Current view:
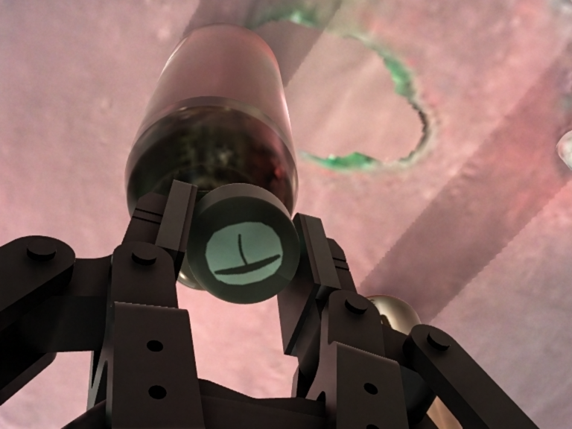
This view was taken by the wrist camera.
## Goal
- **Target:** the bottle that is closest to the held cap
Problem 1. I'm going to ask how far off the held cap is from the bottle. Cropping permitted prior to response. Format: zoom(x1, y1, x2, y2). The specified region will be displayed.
zoom(170, 90, 390, 310)
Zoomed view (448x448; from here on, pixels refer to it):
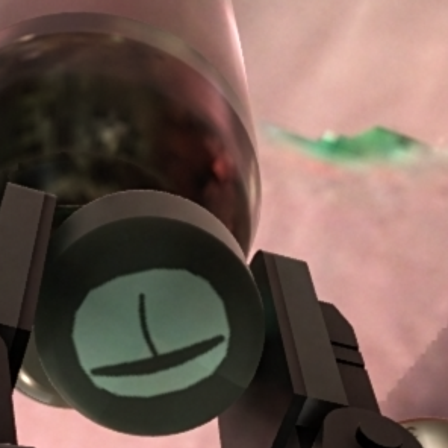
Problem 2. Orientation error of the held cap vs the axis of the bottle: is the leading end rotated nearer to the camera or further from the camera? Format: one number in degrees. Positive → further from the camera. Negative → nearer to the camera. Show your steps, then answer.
If it were straight, the held cap would be seen about 30° from end-on
It's seen about 20° from end-on
Its tail end leans 30 - 20 = 10° nearer to the camera, so its leading end points further from the camera
=> +10
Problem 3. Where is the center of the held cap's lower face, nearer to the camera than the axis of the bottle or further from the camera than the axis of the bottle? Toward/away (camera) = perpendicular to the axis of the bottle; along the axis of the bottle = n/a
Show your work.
Leading end at (143, 292), bottle at (70, 353)
Gap along the axis ≈ 6.1 mm
Pushed straight on, it lands at (144, 270)
Its miss has a component of 89.5 px nearer to the camera
Scale that way ≈ 6.03 px/mm
Offset = 89.5 / 6.03 = 14.8 mm
=> Nearer
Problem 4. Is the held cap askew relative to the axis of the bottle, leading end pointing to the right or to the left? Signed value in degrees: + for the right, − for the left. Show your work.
Leading end at (143, 292)
10 mm back along its center line: (147, 319)
If it were straight, that would be at (142, 332)
The difference has a component of 4.2 px to the right
At about 7.9 px/mm, that's 4.2 / 7.9 = 0.5 mm
Its tail end leans asin(0.5 / 10) = 3° that way, so its leading end points to the left
=> -3
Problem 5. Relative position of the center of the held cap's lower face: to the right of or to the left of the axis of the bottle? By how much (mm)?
Right, 9.4 mm
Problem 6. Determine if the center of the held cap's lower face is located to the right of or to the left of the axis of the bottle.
Right
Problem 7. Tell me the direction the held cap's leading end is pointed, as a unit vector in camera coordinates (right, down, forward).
[-0.13, -0.31, 0.94]
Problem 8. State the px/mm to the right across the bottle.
7.0
